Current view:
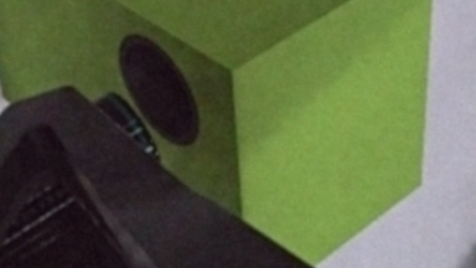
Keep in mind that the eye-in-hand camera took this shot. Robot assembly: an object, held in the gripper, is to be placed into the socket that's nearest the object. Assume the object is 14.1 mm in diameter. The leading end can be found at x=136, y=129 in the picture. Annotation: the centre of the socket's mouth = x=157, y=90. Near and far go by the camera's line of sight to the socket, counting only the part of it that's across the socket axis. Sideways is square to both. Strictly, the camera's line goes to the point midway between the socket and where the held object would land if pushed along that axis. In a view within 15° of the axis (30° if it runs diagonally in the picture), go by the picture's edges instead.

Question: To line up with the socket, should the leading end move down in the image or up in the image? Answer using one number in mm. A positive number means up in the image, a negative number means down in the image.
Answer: 3

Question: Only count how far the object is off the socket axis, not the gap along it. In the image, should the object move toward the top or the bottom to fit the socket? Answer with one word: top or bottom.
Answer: top

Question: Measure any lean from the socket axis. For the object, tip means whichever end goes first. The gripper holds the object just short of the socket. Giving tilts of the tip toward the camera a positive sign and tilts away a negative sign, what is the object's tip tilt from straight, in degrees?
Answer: +11.1°

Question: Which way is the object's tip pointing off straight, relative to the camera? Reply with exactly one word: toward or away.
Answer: toward

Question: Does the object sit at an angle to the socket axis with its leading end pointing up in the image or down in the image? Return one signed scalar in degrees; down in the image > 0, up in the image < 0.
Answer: -1.3

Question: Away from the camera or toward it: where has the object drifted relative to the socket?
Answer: Away from it

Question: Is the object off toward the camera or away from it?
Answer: away

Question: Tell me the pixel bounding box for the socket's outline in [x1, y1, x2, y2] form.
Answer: [124, 43, 192, 137]

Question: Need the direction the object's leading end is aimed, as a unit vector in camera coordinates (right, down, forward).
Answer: [0.84, -0.48, 0.24]

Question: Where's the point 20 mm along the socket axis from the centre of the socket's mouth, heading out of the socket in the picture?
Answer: x=49, y=154

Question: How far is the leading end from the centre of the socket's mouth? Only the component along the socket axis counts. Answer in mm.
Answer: 5 mm

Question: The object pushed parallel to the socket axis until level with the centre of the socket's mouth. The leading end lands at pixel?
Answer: x=160, y=114

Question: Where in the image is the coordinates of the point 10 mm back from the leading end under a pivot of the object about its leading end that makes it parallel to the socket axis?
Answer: x=83, y=161
